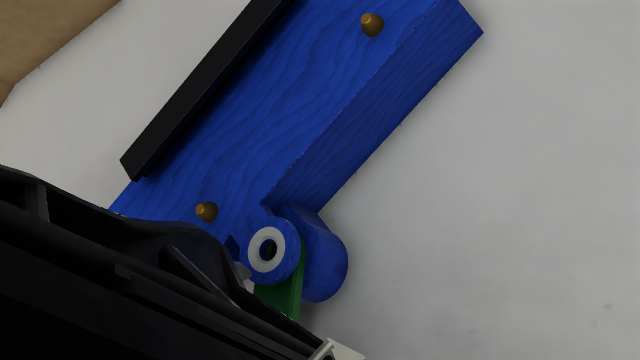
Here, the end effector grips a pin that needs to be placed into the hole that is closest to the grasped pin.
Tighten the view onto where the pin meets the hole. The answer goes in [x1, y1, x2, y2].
[180, 220, 320, 360]
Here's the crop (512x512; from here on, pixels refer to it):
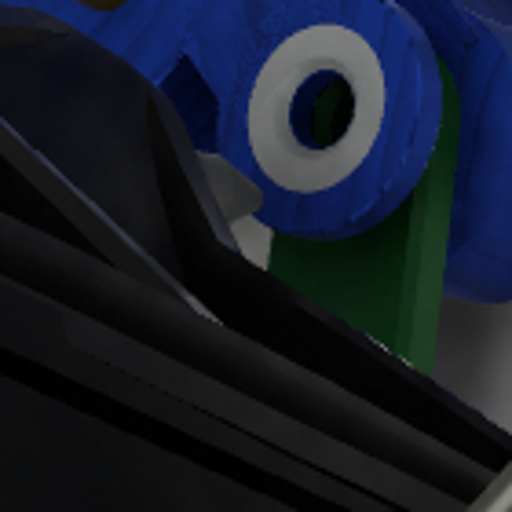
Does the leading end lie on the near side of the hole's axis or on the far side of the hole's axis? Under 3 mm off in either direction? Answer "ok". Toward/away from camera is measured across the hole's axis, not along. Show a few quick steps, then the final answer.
Leading end at (253, 199), hole at (315, 107)
Gap along the axis ≈ 7.6 mm
Pushed straight in, it lands at (303, 213)
Its miss has a component of 20.2 px to the near side
Scale that way ≈ 8.32 px/mm
Offset = 20.2 / 8.32 = 2.4 mm
So: ok
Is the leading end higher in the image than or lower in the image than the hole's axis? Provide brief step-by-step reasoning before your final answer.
Leading end at (253, 199), hole at (315, 107)
Gap along the axis ≈ 7.6 mm
Pushed straight in, it lands at (303, 213)
Its miss has a component of 104.3 px toward the bottom of the picture
Scale that way ≈ 10.81 px/mm
Offset = 104.3 / 10.81 = 9.6 mm
So: lower
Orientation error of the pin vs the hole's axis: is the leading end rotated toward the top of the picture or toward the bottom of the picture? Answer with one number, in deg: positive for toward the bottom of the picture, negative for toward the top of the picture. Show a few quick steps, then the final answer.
Leading end at (253, 199)
10 mm back along its center line: (184, 190)
If it were straight, that would be at (182, 179)
The difference has a component of 9.2 px toward the bottom of the picture
At about 11.59 px/mm, that's 9.2 / 11.59 = 0.8 mm
Its tail end leans asin(0.8 / 10) = 5° that way, so its leading end points toward the top of the picture
So: -5
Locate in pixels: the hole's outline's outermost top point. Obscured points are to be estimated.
(328, 63)
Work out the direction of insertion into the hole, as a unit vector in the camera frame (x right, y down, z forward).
[0.54, 0.28, 0.79]
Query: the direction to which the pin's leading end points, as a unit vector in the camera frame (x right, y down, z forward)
[0.51, 0.19, 0.84]
